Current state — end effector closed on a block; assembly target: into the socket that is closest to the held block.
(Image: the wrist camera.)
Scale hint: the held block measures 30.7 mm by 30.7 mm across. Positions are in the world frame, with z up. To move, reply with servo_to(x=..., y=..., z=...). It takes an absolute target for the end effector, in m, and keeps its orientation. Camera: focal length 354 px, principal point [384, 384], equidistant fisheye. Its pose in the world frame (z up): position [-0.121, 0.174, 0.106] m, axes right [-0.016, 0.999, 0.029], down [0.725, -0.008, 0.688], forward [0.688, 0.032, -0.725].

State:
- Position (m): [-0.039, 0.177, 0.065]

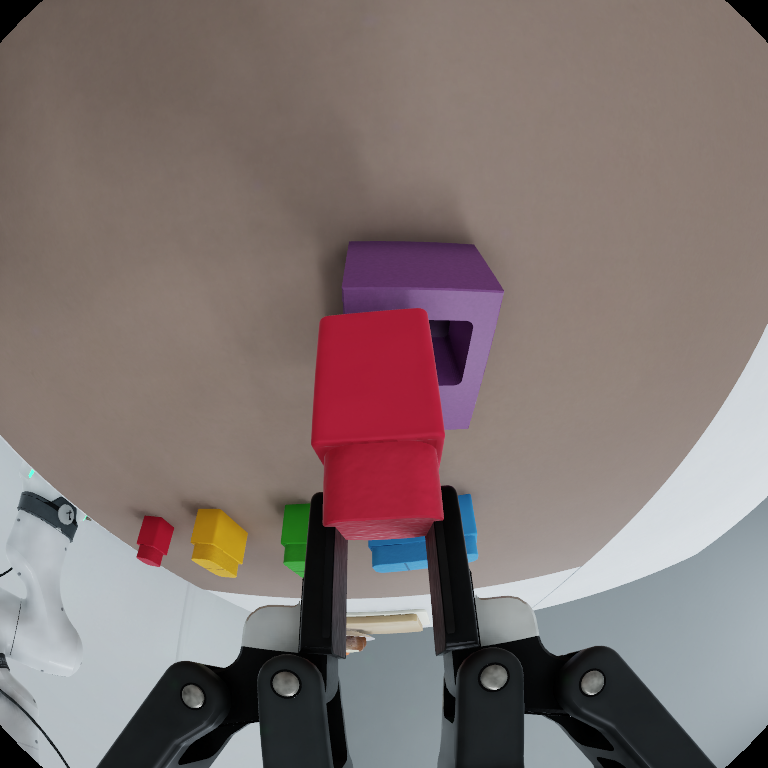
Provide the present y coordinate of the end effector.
0.177
